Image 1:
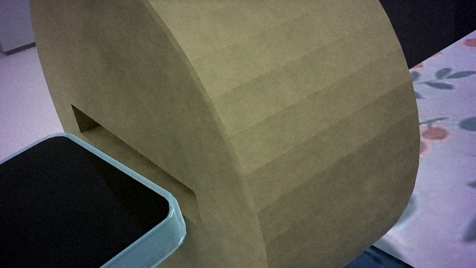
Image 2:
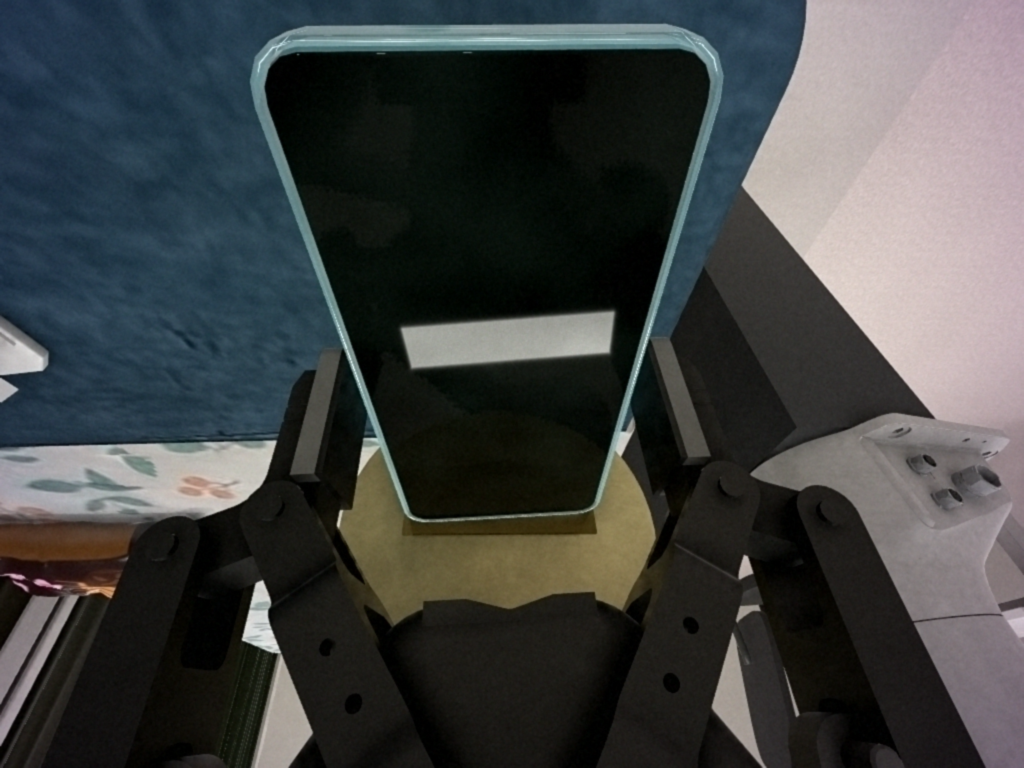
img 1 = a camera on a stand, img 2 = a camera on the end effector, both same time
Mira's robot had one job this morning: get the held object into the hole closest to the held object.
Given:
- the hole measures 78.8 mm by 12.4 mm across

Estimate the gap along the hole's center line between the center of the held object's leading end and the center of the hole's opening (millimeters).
3.0

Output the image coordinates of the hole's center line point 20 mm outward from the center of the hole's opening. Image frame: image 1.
(65, 187)

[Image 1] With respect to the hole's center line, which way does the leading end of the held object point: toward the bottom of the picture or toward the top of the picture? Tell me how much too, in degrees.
6° up

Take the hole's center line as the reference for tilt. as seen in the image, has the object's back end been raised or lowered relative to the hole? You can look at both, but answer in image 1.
it's been lowered.

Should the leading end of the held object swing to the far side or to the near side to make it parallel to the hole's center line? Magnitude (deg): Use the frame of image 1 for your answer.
1° to the near side

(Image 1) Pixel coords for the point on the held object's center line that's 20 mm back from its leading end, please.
(62, 208)

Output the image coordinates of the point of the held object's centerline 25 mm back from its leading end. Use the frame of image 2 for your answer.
(502, 474)

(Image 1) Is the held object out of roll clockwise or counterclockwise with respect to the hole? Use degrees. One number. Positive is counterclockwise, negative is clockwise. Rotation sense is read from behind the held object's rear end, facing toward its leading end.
+1

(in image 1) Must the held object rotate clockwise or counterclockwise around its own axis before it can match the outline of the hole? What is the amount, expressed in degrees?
1° clockwise

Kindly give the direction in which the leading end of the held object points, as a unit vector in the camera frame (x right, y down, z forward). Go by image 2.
[0.00, 0.69, 0.72]

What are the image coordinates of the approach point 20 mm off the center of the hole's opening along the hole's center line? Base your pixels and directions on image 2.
(504, 499)

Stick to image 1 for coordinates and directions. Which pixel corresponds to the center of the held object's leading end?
(120, 171)

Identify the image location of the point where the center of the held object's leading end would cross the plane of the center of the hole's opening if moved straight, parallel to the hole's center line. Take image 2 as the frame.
(502, 510)

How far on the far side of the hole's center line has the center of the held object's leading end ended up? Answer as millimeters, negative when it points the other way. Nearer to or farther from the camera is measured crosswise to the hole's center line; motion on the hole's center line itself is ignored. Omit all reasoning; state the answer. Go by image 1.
+2.8

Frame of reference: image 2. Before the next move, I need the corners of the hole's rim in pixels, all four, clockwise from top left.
(405, 505), (592, 505), (597, 534), (401, 535)

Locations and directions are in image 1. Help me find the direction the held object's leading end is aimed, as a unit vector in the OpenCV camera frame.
[0.71, -0.49, 0.50]

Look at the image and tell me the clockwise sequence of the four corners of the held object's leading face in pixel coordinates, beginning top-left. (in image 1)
(66, 129), (180, 198), (190, 226), (76, 152)

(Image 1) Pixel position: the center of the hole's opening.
(126, 156)

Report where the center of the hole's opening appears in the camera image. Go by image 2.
(500, 520)

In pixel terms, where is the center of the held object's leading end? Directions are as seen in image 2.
(502, 507)

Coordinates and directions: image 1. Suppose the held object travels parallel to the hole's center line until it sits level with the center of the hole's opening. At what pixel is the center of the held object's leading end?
(128, 167)
